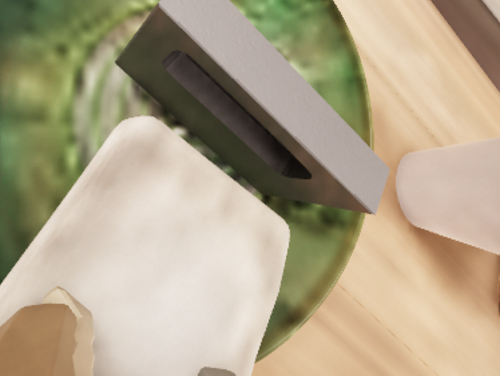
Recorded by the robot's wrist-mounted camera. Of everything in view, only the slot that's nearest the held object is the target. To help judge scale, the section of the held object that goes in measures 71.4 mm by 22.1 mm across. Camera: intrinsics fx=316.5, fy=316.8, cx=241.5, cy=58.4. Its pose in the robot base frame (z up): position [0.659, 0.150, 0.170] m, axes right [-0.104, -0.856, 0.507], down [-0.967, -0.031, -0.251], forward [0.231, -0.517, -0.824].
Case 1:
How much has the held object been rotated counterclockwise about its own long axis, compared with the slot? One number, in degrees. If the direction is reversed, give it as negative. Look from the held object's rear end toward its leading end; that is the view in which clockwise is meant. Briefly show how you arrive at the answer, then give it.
Across its leading end, its midline runs from x=140, y=112 to x=278, y=220
Matched to the slot, that would run from x=135, y=114 to x=286, y=222
So it's rolled about 8° clockwise
Answer: -8

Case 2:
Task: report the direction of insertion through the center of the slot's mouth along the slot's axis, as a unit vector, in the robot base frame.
[0.72, -0.69, 0.00]

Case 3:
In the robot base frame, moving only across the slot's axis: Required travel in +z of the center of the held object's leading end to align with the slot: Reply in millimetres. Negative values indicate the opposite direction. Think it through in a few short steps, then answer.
Move right ≈ -4.1 mm, along [-0.64, -0.67, 0.38]
Move away from the camera ≈ 5.7 mm, along [-0.26, -0.27, -0.93]
z: -4.1 × 0.38 + 5.7 × -0.93 = -6.9 mm
Answer: -6.9

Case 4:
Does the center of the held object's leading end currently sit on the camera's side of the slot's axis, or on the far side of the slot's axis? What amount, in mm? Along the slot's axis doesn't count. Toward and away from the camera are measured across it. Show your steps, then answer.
Leading end at x=217, y=173, slot at x=237, y=120
Gap along the axis ≈ 21.8 mm
Pushed straight in, it lands at x=250, y=122
Its miss has a component of 5.9 px towards the camera
Scale that way ≈ 1.03 px/mm
Offset = 5.9 / 1.03 = 5.7 mm
Answer: camera's side, 5.7 mm

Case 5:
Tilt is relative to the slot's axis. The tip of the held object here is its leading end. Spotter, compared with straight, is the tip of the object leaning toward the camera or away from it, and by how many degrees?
Away from the camera, 2°

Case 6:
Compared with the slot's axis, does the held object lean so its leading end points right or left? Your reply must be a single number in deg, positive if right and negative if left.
-6

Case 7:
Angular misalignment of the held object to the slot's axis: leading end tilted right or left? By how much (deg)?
left, 6 deg

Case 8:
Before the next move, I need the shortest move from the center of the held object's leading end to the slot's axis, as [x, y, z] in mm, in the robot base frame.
[1.1, 1.2, -6.9]
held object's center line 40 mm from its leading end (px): x=148, y=312
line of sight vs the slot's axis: 68 deg
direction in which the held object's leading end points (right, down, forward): [0.41, -0.72, 0.56]
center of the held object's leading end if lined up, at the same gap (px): x=205, y=169
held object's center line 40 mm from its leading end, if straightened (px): x=134, y=302
